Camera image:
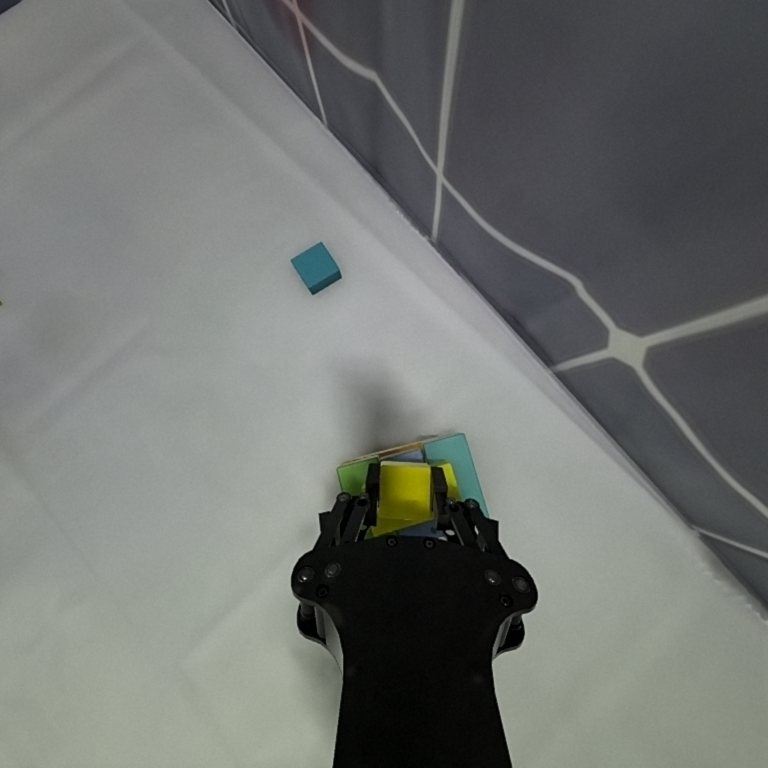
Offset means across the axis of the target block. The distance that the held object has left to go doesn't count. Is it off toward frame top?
Yes

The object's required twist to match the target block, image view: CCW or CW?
CCW

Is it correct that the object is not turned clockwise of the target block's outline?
No

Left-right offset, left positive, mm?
6 mm

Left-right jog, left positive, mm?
-6 mm

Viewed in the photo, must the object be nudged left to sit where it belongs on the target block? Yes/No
No
